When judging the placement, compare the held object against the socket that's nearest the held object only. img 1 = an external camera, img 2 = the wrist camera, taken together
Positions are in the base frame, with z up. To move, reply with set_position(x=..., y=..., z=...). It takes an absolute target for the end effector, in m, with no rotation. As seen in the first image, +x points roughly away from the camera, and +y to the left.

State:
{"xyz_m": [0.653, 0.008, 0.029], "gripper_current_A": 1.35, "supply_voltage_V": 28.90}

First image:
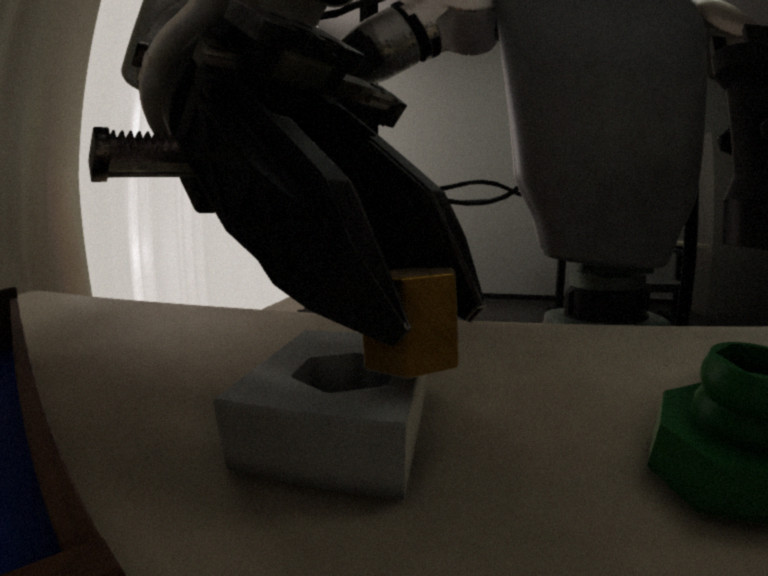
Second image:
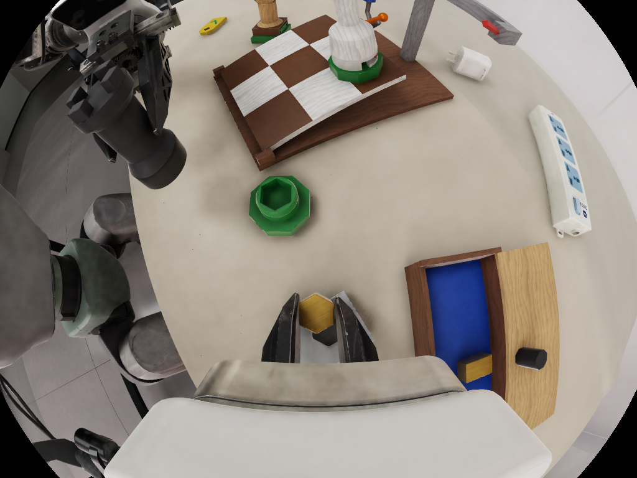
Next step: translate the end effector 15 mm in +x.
set_position(x=0.668, y=0.008, z=0.029)
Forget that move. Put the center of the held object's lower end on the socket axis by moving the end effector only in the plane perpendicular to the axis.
set_position(x=0.656, y=0.024, z=0.029)
